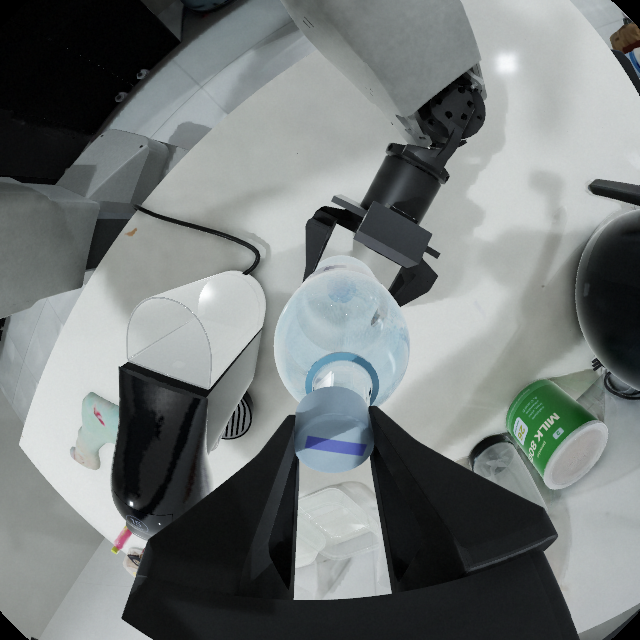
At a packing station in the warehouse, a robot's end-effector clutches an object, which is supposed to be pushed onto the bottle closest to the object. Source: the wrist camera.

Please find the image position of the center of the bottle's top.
(342, 410)
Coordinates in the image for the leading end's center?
(332, 417)
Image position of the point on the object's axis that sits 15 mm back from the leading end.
(334, 443)
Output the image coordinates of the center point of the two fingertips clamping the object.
(332, 423)
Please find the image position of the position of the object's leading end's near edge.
(333, 386)
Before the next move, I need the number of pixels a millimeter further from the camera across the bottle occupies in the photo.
2.2
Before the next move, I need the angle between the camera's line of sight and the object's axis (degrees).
36 deg
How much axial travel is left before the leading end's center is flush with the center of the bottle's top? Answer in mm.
2.1 mm
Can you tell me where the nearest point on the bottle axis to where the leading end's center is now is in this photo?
(342, 413)
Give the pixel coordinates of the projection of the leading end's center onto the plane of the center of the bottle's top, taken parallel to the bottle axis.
(332, 414)
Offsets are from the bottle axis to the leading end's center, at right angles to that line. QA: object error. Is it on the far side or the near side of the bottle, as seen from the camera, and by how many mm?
Far side, 2.4 mm
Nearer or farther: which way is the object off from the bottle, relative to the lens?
Farther
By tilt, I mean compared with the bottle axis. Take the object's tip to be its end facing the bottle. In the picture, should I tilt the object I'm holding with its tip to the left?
No
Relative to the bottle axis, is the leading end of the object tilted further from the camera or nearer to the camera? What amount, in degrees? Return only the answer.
nearer, 2 deg
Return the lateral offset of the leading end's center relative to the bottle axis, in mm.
4.4 mm
